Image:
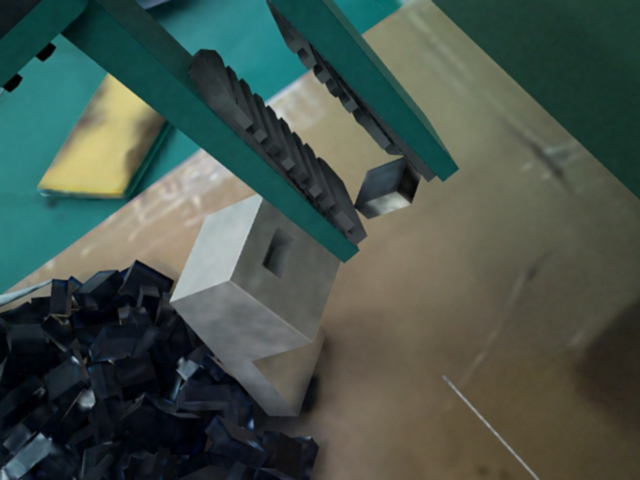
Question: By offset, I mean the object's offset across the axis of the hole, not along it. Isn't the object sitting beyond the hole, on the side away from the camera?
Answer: No
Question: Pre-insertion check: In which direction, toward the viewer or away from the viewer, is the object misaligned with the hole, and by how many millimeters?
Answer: Toward the viewer, 1.9 mm
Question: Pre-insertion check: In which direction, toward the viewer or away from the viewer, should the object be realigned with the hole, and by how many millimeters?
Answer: Away from the viewer, 1.9 mm
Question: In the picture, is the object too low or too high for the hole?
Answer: It's too high in the picture.
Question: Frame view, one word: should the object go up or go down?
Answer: down
